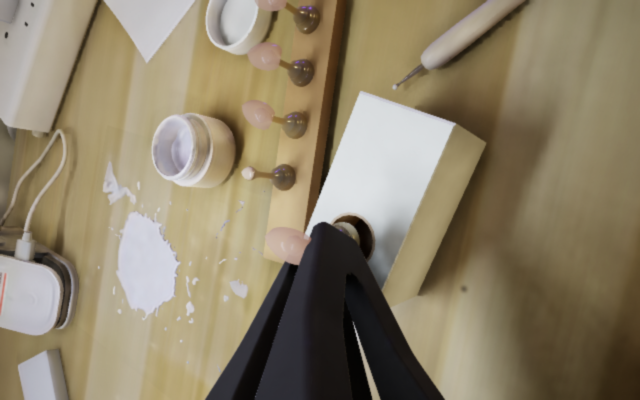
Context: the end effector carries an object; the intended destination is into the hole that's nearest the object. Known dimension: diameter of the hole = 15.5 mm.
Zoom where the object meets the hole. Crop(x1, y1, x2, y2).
crop(270, 160, 420, 310)
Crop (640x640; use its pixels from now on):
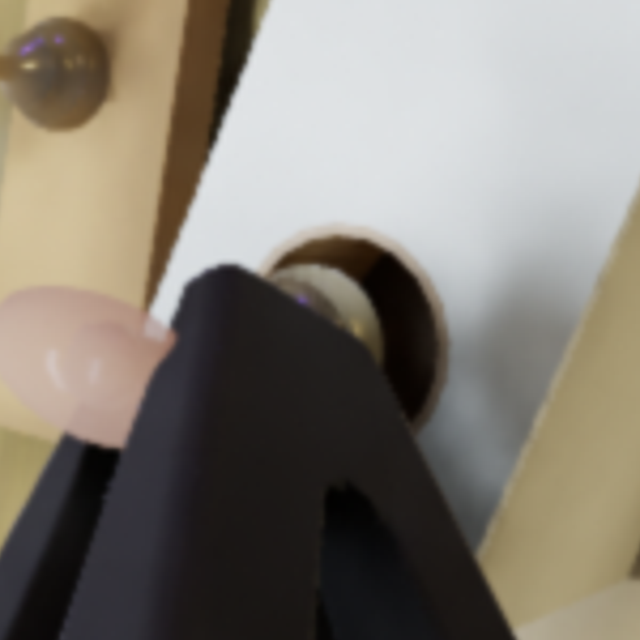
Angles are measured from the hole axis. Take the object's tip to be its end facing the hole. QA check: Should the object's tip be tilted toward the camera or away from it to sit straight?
The tip should be tilted 4° away from the camera.
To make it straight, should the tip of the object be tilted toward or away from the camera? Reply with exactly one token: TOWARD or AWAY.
AWAY
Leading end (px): (316, 346)
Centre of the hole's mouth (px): (338, 344)
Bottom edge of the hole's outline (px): (351, 455)
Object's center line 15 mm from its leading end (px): (184, 359)
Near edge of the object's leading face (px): (385, 339)
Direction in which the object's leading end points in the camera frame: [0.60, 0.02, 0.80]
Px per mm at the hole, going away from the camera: 12.3
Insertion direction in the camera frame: [0.54, 0.03, 0.84]
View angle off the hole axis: 29°
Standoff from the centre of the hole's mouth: 3.9 mm
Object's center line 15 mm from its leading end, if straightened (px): (198, 359)
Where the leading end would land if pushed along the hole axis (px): (343, 343)
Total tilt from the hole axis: 4°
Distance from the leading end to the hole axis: 0.4 mm
